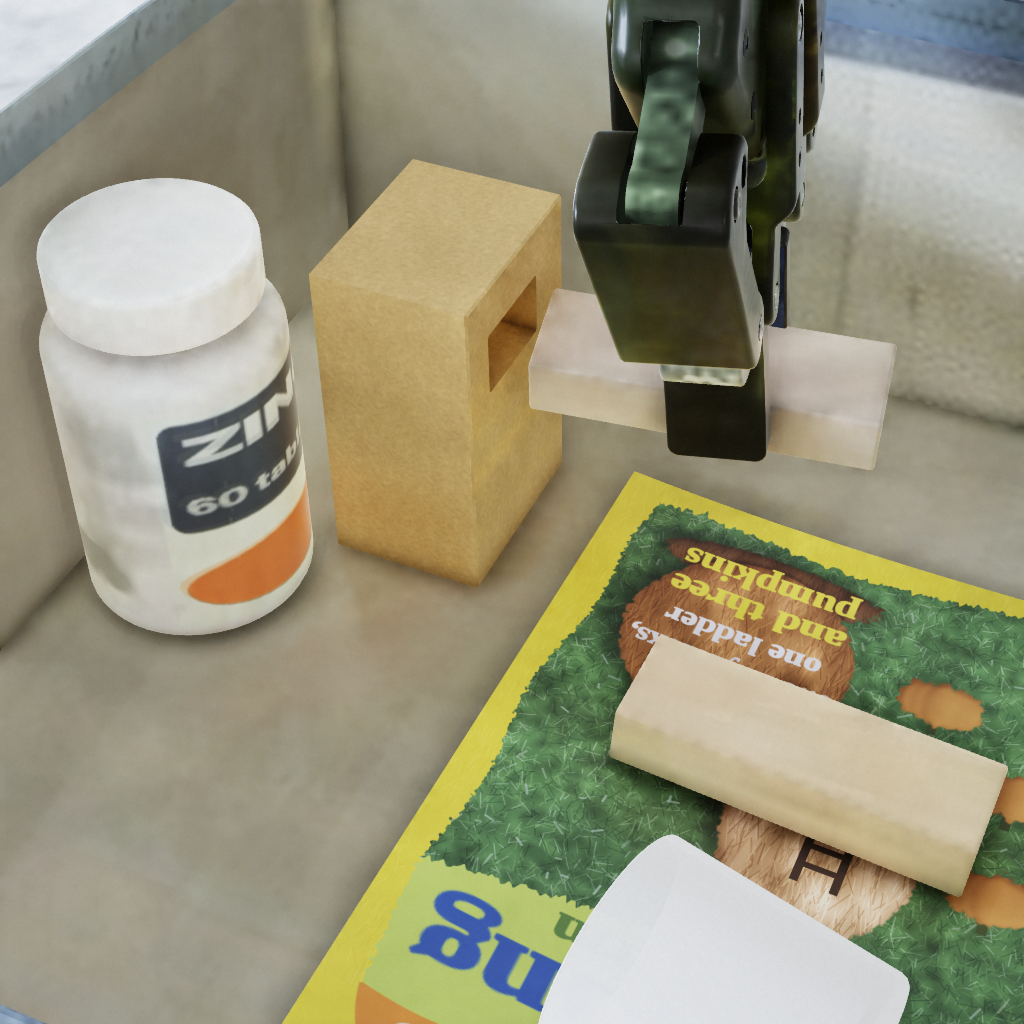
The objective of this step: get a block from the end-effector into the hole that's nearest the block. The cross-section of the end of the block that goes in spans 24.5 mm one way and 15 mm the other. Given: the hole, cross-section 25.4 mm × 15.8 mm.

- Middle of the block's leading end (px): (541, 347)
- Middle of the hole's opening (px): (513, 333)
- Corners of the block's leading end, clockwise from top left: (554, 286), (554, 331), (528, 409), (527, 365)
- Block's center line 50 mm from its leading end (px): (762, 386)
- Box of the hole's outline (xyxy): [487, 274, 536, 393]
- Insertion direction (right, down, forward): [-0.91, -0.27, 0.32]
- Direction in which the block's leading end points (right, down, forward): [-0.97, -0.18, 0.17]
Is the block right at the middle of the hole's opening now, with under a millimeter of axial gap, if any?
No
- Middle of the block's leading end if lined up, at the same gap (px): (541, 341)
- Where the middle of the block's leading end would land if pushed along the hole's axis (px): (513, 340)
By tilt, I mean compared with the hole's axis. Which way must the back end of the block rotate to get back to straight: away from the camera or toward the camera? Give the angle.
Toward the camera, 10°
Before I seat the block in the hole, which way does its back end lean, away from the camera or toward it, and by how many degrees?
Away from the camera, by 10 degrees.
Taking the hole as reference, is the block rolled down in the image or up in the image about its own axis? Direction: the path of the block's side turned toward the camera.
Down
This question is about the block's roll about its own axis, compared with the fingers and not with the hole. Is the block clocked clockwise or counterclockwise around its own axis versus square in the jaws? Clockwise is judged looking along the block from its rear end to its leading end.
Counterclockwise
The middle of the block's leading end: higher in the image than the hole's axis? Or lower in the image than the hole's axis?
Lower
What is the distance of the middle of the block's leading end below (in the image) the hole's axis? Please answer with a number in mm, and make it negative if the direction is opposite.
+1
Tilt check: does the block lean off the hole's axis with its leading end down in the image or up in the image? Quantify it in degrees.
Down, 5 deg
